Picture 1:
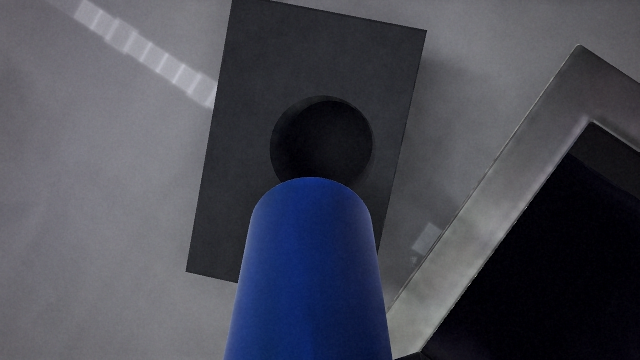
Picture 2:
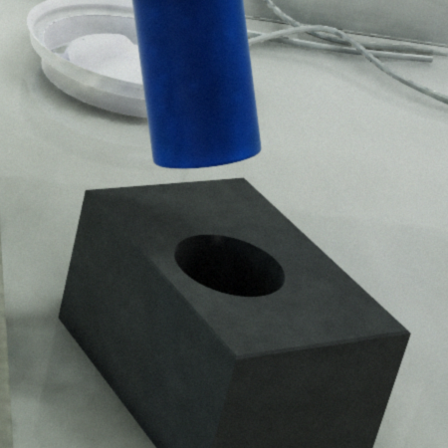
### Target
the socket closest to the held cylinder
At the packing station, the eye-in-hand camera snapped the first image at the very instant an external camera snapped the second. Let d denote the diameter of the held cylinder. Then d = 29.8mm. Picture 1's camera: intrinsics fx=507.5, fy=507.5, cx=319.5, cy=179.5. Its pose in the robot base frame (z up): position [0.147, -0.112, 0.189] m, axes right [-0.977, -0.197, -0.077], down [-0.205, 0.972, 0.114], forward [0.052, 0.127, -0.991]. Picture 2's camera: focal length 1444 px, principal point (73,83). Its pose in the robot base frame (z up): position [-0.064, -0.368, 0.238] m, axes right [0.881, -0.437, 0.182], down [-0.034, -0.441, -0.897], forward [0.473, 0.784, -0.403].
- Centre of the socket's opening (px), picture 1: (322,149)
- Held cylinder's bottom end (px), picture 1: (310,228)
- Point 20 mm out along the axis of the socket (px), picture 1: (316,154)
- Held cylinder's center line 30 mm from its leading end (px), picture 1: (309,320)
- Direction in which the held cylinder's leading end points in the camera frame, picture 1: [0.00, -0.50, 0.86]
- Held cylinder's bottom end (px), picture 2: (207,156)
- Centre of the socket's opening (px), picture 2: (229,264)
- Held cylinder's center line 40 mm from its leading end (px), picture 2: (189,10)
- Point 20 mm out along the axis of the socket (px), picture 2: (246,200)
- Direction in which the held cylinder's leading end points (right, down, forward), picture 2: [0.13, 0.98, 0.14]
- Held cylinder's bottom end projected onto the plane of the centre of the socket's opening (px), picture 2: (188,231)
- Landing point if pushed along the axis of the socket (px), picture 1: (318,211)

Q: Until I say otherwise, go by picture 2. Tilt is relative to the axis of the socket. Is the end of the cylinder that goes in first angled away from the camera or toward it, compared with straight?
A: toward

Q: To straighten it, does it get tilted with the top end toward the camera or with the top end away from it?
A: Top toward

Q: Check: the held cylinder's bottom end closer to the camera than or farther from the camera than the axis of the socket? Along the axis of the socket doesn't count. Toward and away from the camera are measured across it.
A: Farther

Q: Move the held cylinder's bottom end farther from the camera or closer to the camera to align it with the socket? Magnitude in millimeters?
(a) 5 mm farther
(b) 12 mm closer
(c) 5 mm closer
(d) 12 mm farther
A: b

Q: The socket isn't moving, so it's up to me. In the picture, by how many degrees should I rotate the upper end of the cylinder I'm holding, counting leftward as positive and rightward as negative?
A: -21°

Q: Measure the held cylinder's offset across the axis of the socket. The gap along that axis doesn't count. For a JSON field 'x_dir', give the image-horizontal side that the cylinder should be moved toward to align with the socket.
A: right

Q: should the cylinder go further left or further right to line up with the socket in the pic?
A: further right
